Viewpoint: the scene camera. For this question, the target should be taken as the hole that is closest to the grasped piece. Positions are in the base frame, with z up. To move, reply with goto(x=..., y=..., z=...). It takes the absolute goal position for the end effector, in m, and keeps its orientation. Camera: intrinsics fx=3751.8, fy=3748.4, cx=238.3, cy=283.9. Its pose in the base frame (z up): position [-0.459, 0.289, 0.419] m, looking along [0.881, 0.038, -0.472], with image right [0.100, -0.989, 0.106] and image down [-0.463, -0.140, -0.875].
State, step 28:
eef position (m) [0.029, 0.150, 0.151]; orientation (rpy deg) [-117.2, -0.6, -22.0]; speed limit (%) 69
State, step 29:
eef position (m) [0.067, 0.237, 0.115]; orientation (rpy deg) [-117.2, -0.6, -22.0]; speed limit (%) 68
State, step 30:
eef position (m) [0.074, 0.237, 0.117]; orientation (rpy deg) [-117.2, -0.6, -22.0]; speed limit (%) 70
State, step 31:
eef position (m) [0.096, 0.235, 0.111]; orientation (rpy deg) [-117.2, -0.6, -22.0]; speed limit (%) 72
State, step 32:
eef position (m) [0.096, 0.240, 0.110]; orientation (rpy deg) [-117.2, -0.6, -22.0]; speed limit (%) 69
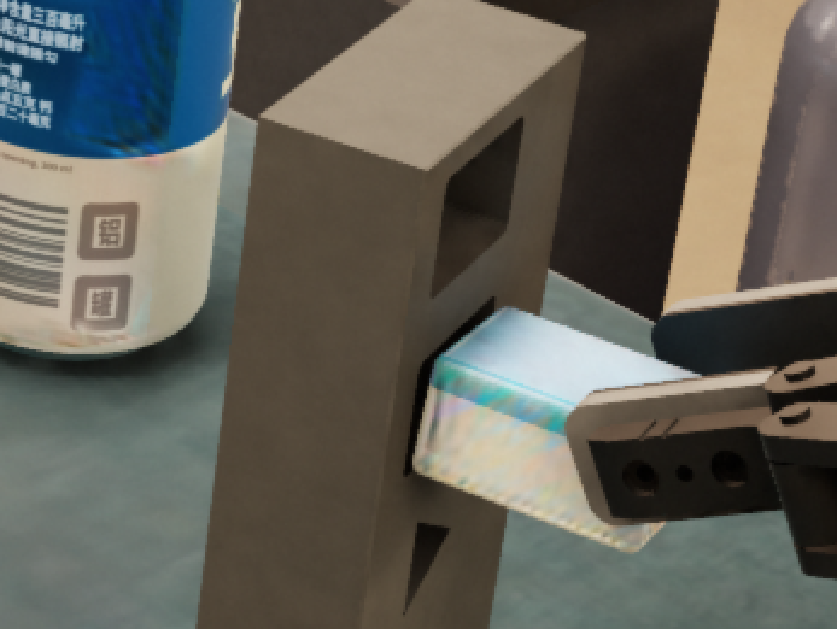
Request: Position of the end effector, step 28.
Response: [0.029, 0.150, 0.151]
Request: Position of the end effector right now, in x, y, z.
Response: [0.096, 0.240, 0.110]
